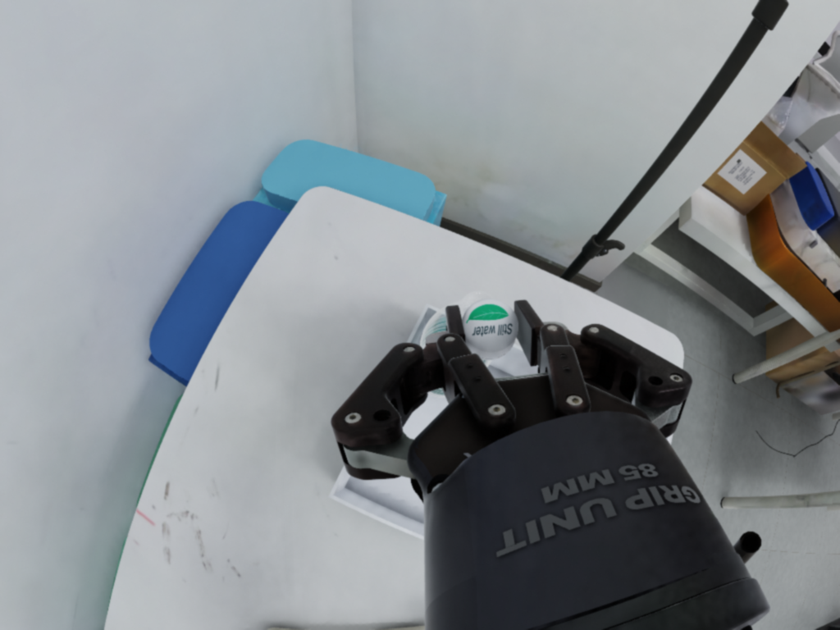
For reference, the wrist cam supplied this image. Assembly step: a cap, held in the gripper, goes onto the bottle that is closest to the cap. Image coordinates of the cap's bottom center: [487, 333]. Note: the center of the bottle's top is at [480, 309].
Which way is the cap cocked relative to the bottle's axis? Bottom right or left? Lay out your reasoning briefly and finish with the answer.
Bottom at [487, 333]
10 mm back along its center line: [489, 327]
If it were straight, that would be at [492, 327]
The difference has a component of 2.8 px left
At about 1.72 px/mm, that's 2.8 / 1.72 = 1.6 mm
Its upper end leans asin(1.6 / 10) = 9° that way, so its bottom points right
So: right
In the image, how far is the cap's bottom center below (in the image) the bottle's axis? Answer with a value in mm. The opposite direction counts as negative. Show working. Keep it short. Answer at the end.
Bottom at [487, 333], bottle at [480, 309]
Gap along the axis ≈ 8.2 mm
Pushed straight on, it lands at [484, 337]
Its miss has a component of 28.4 px down in the image
Scale that way ≈ 1.54 px/mm
Offset = 28.4 / 1.54 = 18.4 mm
So: 18.4
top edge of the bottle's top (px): [479, 290]
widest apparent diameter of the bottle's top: 41 px
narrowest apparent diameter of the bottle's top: 37 px
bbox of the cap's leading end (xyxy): [460, 307, 515, 360]
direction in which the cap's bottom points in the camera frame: [0.08, 0.37, 0.93]
